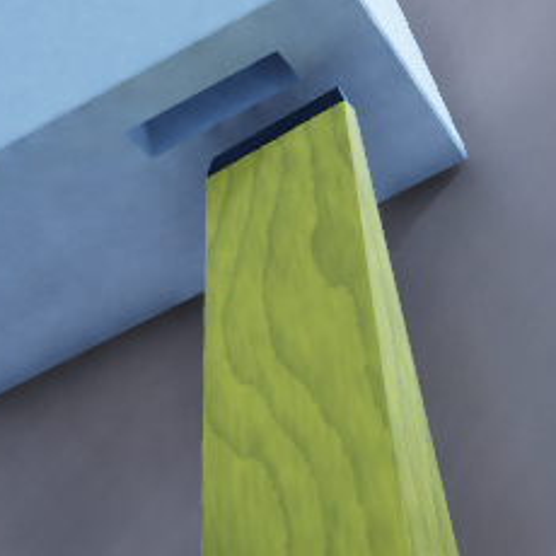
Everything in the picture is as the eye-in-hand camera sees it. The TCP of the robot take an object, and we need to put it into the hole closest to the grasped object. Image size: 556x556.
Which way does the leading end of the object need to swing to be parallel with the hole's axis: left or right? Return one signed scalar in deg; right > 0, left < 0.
-8
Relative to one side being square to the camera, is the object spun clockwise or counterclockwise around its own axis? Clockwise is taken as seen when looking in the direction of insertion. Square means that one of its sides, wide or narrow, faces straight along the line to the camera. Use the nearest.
Counterclockwise
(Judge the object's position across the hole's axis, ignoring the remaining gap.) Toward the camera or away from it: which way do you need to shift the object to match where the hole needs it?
Toward
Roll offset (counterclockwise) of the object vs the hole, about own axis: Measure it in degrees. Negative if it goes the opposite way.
7
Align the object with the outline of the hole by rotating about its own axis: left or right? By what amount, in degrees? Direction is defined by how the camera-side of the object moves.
7 deg right
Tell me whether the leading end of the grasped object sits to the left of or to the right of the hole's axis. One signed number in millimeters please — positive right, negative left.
8.8
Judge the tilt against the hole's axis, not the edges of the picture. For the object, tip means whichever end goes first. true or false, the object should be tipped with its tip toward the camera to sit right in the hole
true
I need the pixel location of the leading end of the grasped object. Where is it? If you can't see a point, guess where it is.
[276, 123]
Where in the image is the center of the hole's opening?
[212, 106]
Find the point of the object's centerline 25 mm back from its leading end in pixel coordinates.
[290, 246]
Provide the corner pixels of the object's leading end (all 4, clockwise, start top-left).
[211, 156], [338, 83], [344, 89], [217, 162]
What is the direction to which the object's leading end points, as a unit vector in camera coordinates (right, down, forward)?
[-0.10, -0.64, 0.76]
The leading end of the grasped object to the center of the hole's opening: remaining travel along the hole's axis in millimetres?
5.0 mm
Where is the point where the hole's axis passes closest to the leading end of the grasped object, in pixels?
[219, 130]
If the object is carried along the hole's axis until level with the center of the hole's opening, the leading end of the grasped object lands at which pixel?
[269, 100]
